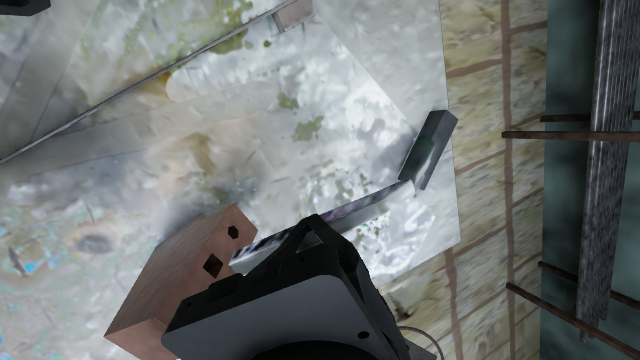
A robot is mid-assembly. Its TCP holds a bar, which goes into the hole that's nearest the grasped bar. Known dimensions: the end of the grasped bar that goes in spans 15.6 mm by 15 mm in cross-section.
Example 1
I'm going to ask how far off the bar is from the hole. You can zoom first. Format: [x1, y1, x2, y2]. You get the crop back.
[180, 210, 300, 330]
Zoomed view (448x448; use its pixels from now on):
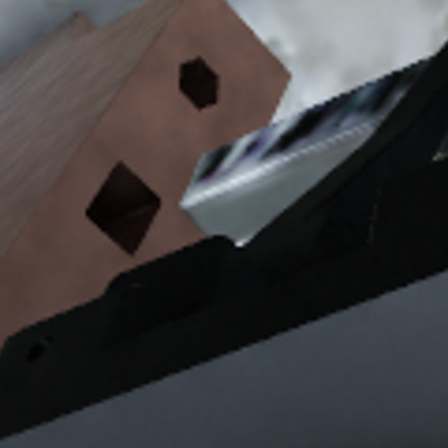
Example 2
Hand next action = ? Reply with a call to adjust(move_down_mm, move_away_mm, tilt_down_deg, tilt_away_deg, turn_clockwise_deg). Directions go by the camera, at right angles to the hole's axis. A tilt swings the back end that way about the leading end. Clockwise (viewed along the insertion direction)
adjust(-6.2, 9.2, 0, -8, 0)
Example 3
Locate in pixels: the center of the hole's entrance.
(125, 207)
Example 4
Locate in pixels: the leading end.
(208, 202)
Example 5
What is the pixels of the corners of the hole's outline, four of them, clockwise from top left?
(118, 158), (163, 201), (132, 258), (83, 214)
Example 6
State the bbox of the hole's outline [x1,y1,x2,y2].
[83, 158, 163, 258]
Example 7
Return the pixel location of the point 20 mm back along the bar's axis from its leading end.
(288, 168)
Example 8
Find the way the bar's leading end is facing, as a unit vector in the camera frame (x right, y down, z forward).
[-0.89, 0.42, 0.19]
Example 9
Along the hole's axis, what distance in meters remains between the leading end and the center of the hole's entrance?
0.032 m
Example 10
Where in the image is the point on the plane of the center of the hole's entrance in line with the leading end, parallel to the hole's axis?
(102, 247)
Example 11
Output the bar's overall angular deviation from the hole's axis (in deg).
8
